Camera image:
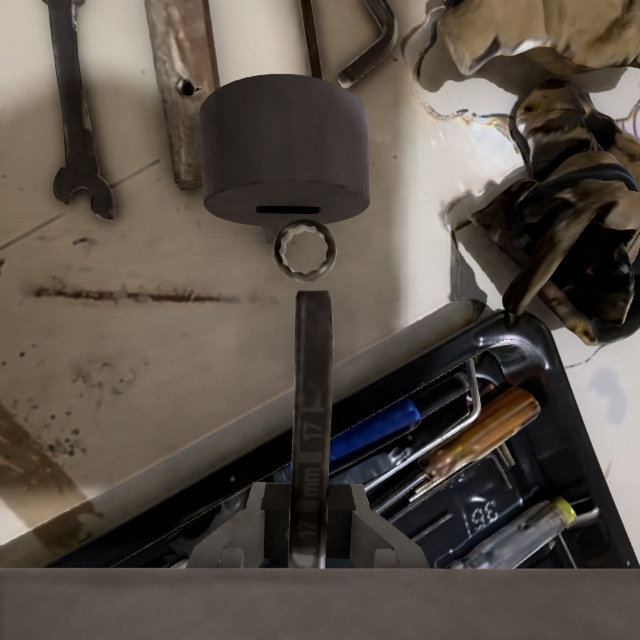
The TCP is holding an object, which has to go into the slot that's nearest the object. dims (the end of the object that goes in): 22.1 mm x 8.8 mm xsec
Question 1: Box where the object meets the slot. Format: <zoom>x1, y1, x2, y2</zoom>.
<zoom>160, 150, 470, 460</zoom>
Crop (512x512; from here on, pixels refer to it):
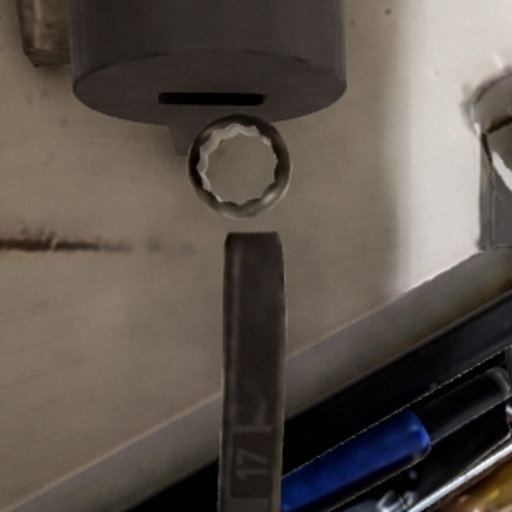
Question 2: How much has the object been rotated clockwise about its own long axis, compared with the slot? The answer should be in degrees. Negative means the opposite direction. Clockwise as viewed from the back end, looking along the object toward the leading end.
-16
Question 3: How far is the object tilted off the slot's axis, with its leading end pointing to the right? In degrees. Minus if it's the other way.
+4
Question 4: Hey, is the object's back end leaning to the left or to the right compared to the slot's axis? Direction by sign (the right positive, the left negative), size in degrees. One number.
-4
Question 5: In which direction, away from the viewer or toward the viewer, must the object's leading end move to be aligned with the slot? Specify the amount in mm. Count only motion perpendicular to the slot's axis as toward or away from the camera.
4.5 mm away
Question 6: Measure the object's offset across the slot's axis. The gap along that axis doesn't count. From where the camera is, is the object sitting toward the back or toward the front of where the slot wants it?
front
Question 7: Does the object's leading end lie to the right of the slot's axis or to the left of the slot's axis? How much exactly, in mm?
5.9 mm right
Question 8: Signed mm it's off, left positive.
-5.9 mm
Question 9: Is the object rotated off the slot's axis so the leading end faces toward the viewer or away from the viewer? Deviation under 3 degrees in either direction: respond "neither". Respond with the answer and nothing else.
neither
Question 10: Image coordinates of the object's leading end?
(240, 116)
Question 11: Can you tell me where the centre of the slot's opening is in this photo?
(212, 99)
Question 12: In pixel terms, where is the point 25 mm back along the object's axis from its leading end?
(238, 232)
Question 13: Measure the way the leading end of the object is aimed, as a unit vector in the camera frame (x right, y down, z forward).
[0.03, -1.00, -0.05]
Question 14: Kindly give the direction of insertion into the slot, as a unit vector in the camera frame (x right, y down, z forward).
[-0.04, -1.00, -0.07]
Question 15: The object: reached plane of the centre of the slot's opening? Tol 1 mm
No
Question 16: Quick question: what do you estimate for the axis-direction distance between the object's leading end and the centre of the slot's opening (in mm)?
4.8
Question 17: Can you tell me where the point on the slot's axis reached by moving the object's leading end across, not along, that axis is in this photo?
(213, 121)
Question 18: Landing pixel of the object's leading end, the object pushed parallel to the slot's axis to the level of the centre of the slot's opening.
(240, 93)
